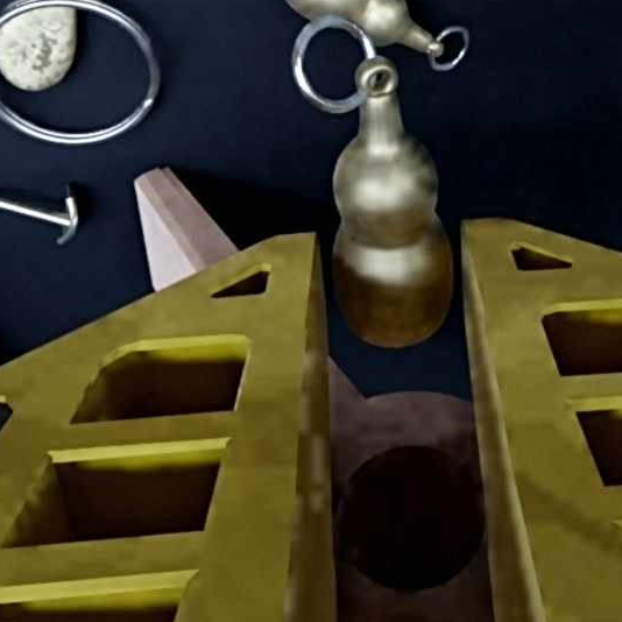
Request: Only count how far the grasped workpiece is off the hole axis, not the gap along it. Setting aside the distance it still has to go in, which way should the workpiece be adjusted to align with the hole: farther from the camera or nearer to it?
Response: Nearer
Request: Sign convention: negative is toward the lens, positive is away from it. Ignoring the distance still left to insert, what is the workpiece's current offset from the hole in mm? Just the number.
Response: 2.6
